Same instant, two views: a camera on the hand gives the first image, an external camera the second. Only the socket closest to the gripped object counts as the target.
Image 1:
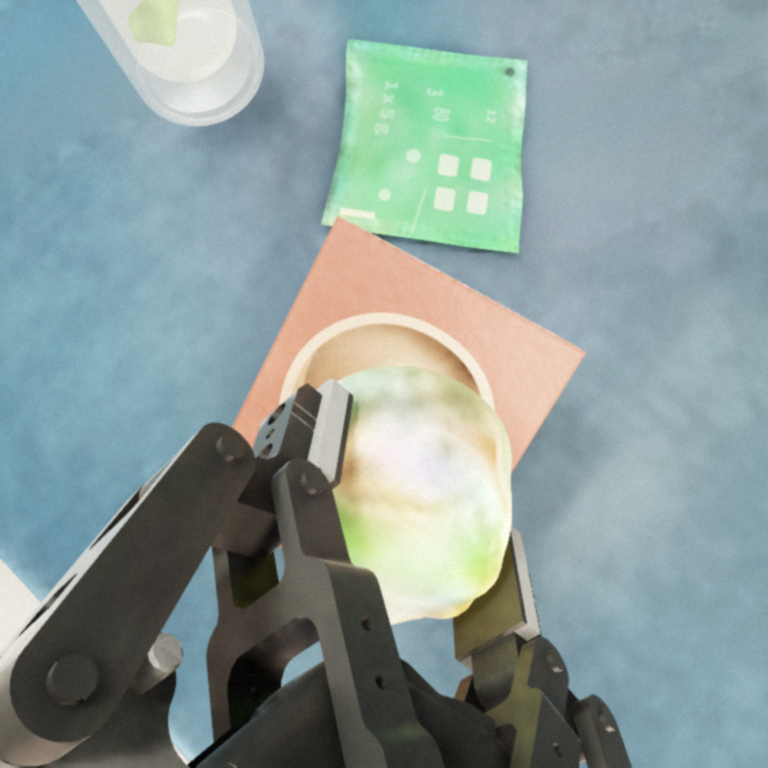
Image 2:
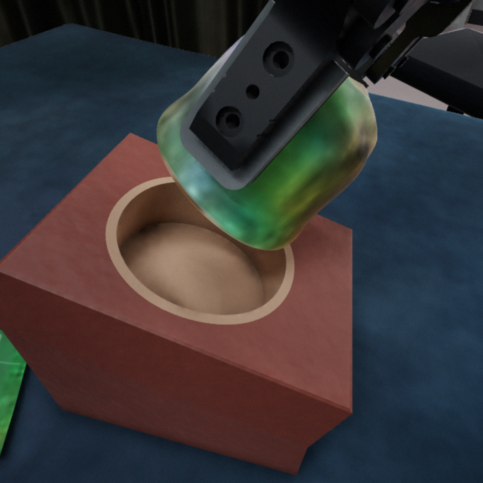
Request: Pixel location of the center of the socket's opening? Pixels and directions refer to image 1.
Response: [385, 419]
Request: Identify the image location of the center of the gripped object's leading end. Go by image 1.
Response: [404, 445]
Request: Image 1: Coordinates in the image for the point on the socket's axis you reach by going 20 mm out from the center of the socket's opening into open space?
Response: [381, 436]
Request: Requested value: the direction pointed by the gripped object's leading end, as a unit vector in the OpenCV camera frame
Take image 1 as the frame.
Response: [0.09, -0.57, 0.82]
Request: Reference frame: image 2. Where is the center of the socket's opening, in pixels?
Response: [206, 239]
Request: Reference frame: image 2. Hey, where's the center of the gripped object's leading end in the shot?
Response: [226, 181]
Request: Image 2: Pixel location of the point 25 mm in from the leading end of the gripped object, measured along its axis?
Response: [278, 130]
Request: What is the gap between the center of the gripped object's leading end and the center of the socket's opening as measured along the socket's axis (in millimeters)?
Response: 22
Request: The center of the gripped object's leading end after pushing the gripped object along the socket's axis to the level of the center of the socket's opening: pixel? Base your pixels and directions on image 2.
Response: [208, 226]
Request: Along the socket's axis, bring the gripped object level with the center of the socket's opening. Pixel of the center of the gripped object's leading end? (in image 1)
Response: [406, 425]
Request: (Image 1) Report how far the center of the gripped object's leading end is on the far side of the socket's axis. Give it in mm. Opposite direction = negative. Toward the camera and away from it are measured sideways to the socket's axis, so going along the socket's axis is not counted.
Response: +1
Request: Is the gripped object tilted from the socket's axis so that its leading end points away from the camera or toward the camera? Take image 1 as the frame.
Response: toward
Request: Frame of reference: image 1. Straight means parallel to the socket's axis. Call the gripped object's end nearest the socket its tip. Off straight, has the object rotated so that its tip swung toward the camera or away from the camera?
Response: Toward the camera
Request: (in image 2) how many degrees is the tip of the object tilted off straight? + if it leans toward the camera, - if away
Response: +9°
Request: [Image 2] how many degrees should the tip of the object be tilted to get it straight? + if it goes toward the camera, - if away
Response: -9°
